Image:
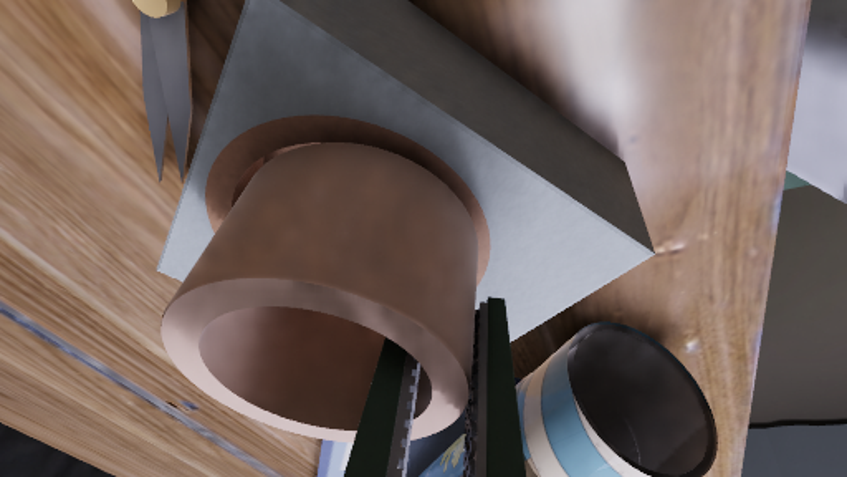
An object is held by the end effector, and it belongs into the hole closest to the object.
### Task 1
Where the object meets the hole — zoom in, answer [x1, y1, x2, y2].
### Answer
[130, 0, 570, 440]
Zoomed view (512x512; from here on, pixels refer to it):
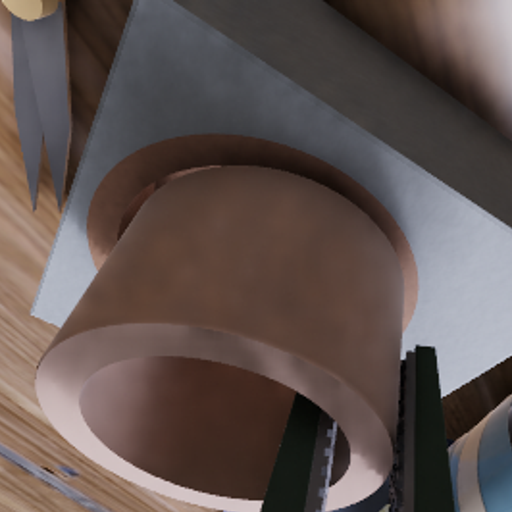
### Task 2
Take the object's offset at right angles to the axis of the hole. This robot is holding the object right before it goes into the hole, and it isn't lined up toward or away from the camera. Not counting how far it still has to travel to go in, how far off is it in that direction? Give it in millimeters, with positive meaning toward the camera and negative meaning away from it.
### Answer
+6.5 mm
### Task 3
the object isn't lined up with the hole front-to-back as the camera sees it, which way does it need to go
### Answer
back, away from the camera
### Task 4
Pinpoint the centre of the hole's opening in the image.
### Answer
(252, 282)
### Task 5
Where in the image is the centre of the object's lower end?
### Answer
(266, 282)
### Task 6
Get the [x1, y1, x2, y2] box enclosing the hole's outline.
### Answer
[117, 166, 387, 364]
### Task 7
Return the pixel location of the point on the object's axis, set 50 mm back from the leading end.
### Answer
(215, 440)
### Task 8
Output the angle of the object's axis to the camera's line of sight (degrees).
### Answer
47°
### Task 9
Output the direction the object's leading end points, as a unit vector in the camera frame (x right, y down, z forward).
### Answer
[0.13, -0.69, 0.71]
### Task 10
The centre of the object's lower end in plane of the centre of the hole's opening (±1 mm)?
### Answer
No
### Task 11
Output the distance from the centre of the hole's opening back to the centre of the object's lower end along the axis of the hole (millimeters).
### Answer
4.2 mm
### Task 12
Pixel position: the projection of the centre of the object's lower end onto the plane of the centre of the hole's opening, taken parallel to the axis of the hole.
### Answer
(270, 272)
